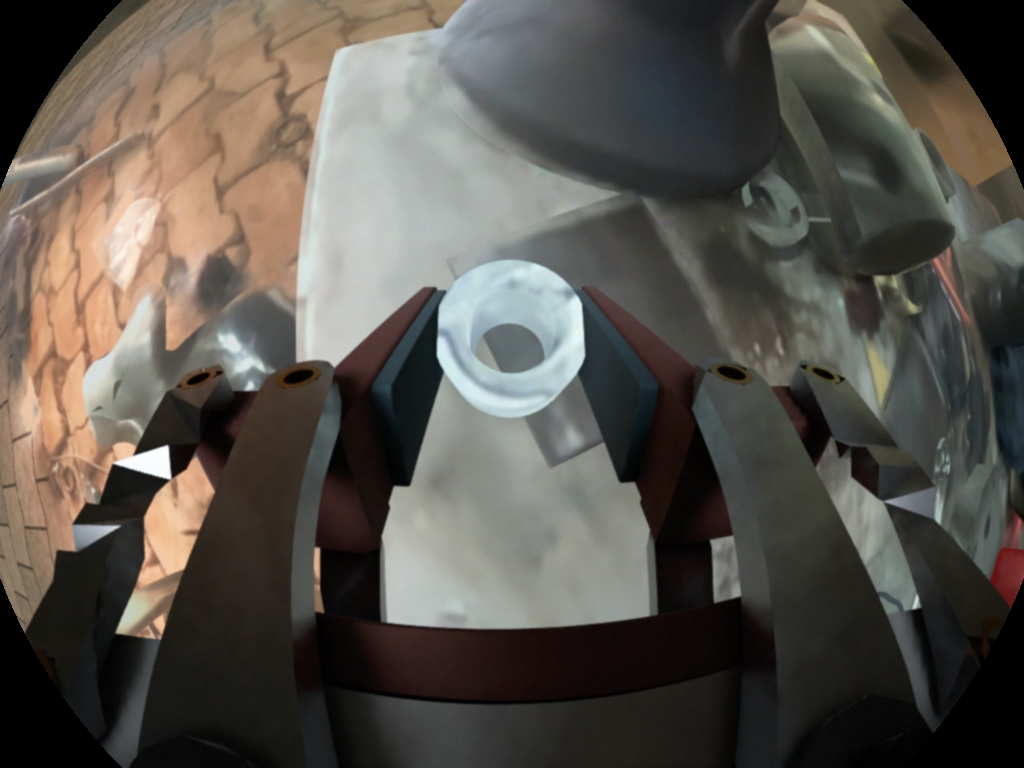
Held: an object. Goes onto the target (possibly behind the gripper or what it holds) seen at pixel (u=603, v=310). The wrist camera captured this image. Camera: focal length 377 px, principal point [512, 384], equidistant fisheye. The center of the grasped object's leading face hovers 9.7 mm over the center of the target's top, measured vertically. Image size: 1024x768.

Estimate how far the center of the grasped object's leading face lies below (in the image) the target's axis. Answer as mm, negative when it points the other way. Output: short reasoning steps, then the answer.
Lower end at [509, 356], target at [603, 310]
Gap along the axis ≈ 9.7 mm
Pushed straight on, it lands at [508, 361]
Its miss has a component of 53.0 px toward the bottom of the picture
Scale that way ≈ 2.81 px/mm
Offset = 53.0 / 2.81 = 18.9 mm
=> +18.9

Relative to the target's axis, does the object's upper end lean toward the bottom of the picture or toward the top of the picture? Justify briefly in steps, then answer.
Lower end at [509, 356]
20 mm back along its center line: [510, 337]
If it were straight, that would be at [511, 342]
The difference has a component of 4.8 px toward the top of the picture
At about 3.74 px/mm, that's 4.8 / 3.74 = 1.3 mm
Its upper end leans asin(1.3 / 20) = 4° that way, so its lower end points toward the bottom of the picture
=> Up
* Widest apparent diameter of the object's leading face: 121 px
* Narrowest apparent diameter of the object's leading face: 116 px
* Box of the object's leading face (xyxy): [449, 300, 569, 417]
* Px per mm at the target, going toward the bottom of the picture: 2.7
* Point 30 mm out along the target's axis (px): [630, 280]
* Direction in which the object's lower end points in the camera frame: [-0.02, 0.17, 0.98]
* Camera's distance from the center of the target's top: 13.7 cm
